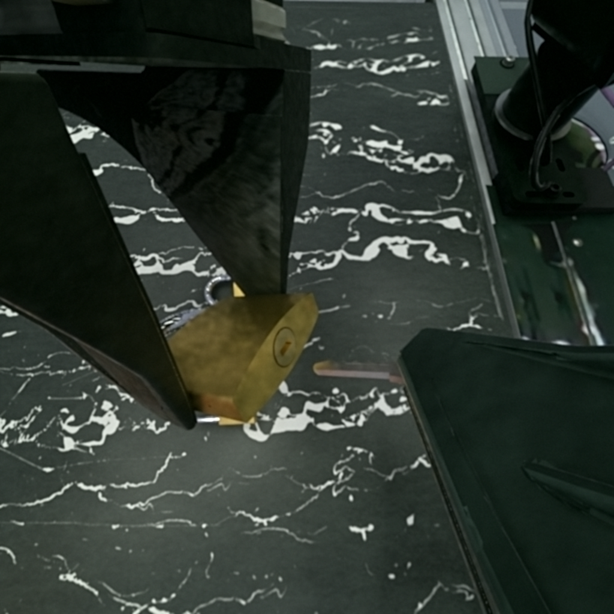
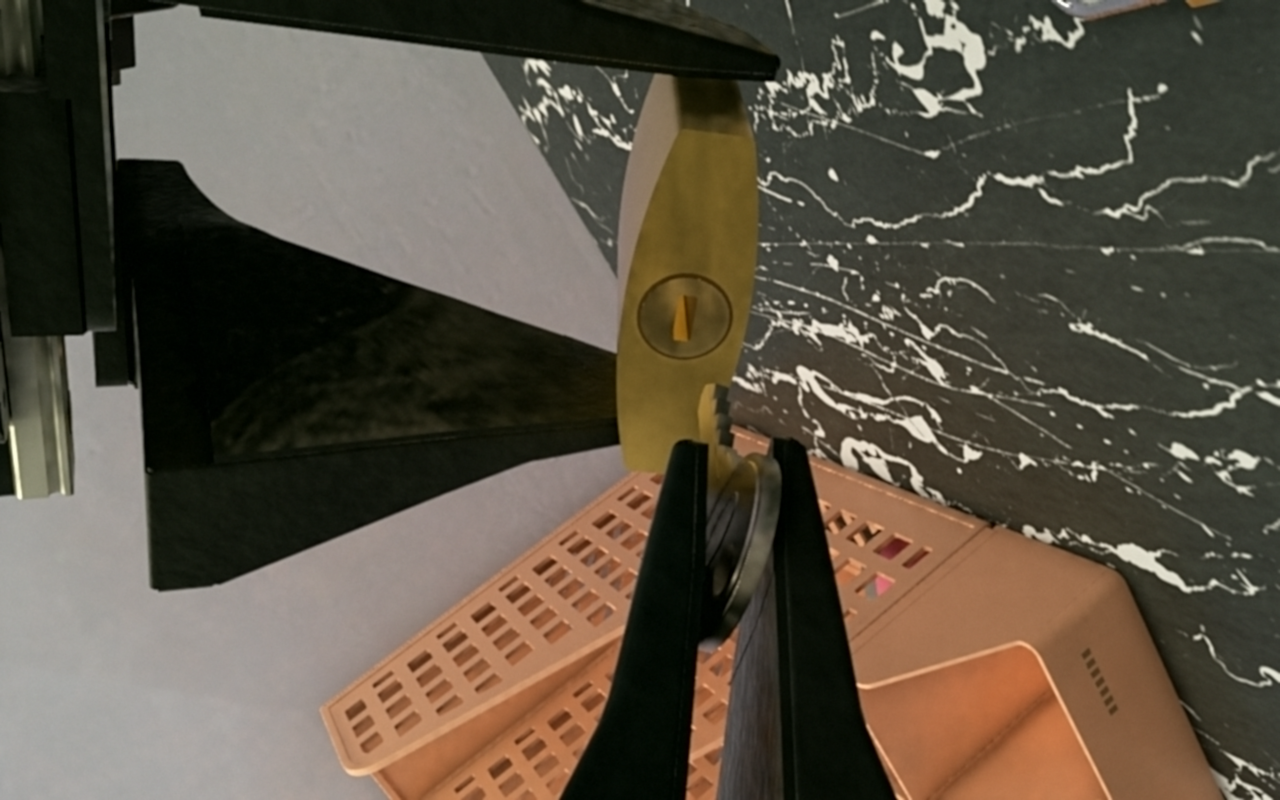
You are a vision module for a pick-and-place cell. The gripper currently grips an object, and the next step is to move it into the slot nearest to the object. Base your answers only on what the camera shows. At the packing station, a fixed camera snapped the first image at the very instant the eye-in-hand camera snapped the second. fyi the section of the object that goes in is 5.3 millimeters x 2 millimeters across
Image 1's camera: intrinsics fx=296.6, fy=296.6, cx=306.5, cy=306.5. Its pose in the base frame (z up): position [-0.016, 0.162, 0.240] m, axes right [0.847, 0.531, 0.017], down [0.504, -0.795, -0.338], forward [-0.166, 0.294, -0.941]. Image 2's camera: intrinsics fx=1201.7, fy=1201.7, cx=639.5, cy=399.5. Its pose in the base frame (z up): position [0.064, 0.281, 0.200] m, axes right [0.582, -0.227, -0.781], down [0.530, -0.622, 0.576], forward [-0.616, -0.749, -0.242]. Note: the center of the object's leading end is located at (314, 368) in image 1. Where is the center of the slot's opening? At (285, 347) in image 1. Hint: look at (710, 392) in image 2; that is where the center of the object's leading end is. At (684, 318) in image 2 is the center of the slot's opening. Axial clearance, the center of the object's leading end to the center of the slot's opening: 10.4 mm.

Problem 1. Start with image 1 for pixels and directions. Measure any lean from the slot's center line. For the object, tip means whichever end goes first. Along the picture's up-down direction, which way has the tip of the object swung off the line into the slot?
Downward
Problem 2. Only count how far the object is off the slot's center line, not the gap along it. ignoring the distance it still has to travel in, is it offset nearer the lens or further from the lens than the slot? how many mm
nearer the lens, 1 mm
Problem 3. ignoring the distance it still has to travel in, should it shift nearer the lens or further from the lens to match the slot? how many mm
further from the lens, 1 mm
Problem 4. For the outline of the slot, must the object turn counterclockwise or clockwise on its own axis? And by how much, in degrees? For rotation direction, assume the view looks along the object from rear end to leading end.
Counterclockwise, 11 deg
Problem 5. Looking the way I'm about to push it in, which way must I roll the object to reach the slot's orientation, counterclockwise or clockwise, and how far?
Counterclockwise, 11°.
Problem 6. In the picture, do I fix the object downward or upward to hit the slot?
Fix it upward in the picture.
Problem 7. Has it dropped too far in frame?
Yes
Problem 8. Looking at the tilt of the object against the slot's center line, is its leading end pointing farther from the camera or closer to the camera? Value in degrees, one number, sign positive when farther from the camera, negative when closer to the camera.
-1
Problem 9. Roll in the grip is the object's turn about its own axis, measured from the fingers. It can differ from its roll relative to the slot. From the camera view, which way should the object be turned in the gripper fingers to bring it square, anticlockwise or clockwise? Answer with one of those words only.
anticlockwise
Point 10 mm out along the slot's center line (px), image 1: (315, 348)
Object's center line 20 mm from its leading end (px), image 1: (388, 371)
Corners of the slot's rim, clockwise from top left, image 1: (289, 337), (291, 343), (282, 357), (279, 351)
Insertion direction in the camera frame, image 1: [-0.87, 0.02, 0.50]
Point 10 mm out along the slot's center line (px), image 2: (688, 356)
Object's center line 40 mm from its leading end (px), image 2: (733, 600)
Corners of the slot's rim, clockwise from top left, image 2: (679, 294), (698, 296), (690, 341), (671, 339)
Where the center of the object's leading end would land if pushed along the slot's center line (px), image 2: (704, 351)
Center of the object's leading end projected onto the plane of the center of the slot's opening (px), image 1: (282, 365)
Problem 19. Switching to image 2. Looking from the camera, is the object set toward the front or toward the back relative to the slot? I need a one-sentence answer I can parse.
It is set toward the back.
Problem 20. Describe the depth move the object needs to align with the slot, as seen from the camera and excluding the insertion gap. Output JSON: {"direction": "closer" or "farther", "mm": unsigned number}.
{"direction": "closer", "mm": 5}
